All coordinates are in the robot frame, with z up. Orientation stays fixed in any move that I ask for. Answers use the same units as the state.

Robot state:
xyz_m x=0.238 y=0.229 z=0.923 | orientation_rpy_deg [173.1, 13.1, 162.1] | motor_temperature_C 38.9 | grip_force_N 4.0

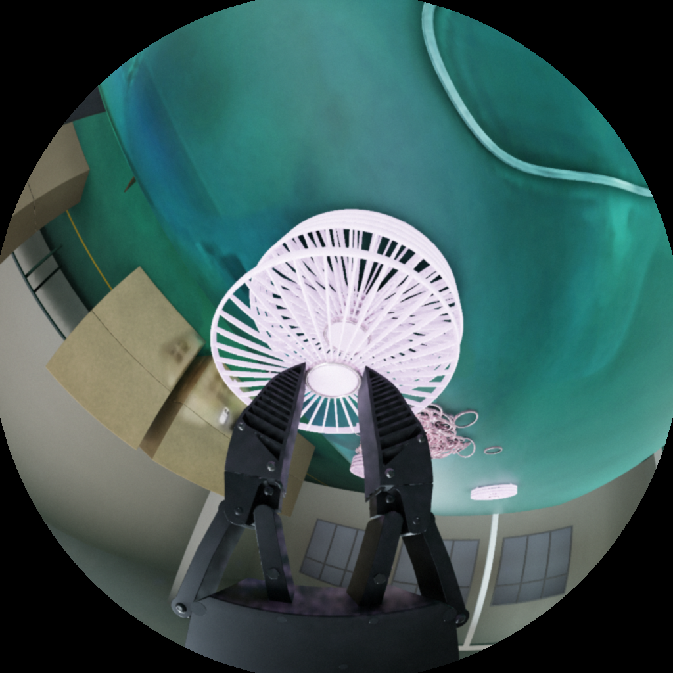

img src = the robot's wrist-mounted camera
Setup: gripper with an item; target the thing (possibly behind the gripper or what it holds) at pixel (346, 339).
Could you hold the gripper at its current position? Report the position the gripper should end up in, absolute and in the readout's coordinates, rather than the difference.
x=0.238 y=0.229 z=0.923
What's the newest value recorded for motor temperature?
38.9 C
